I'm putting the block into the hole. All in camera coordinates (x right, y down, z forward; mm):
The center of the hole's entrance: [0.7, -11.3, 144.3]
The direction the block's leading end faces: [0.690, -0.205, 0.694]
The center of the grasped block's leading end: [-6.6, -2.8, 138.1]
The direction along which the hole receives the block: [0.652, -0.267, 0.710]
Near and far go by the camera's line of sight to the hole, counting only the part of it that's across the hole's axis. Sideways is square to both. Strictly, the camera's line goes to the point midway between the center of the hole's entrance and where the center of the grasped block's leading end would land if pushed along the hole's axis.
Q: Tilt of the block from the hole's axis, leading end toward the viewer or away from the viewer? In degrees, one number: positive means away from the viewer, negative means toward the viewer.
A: -1

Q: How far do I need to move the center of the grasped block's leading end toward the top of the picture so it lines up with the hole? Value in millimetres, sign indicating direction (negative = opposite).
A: 5

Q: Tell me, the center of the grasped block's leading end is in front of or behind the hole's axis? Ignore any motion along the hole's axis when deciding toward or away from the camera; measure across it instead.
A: behind

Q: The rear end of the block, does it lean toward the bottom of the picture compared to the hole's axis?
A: no
